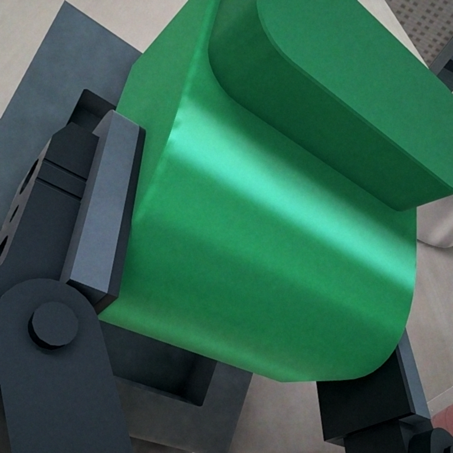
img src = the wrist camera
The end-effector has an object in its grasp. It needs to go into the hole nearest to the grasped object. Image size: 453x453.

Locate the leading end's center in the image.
(207, 224)
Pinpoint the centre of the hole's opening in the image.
(145, 255)
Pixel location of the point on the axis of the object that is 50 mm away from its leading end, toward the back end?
(373, 144)
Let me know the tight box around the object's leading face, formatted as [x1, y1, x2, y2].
[44, 64, 307, 383]
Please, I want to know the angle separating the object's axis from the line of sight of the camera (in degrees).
39 deg
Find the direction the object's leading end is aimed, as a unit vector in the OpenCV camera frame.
[-0.60, 0.27, 0.75]
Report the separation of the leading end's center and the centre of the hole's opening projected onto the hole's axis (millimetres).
14.4 mm
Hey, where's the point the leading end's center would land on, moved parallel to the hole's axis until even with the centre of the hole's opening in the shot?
(181, 228)
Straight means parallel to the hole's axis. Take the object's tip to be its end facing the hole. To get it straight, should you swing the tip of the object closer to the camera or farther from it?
farther
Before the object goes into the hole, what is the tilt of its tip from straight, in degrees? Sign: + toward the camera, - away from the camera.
+7°
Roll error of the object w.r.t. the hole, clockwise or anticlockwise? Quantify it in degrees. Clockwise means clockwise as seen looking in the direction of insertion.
Anticlockwise, 1 deg
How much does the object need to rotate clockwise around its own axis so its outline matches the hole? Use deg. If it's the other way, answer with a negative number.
1
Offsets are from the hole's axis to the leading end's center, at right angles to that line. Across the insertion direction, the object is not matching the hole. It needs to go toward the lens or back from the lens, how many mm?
Toward the lens, 11.0 mm.
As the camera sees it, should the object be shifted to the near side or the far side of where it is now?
the near side
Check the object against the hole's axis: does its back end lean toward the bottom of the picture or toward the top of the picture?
Up
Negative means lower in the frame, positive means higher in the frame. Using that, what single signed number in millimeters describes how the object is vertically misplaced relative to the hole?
+6.4 mm
